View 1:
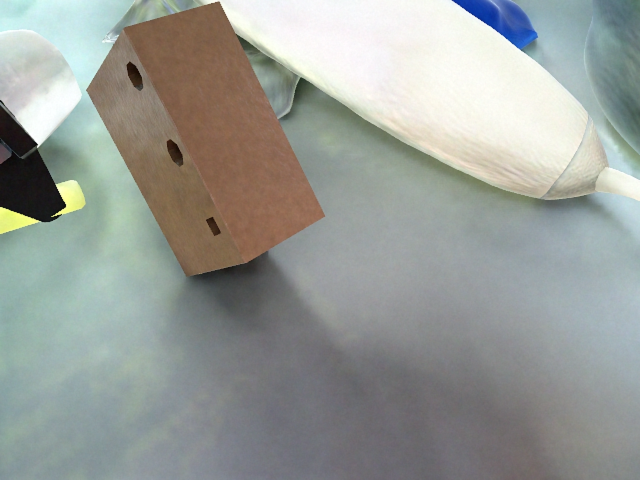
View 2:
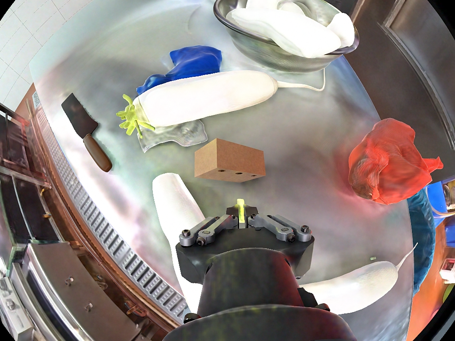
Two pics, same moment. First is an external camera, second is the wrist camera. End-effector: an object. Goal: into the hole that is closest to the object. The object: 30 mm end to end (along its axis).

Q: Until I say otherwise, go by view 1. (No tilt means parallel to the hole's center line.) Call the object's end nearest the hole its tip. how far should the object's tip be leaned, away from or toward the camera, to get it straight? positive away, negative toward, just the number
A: -5°

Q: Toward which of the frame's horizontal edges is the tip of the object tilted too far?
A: Toward the bottom edge

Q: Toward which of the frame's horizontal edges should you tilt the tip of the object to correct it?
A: Toward the top edge
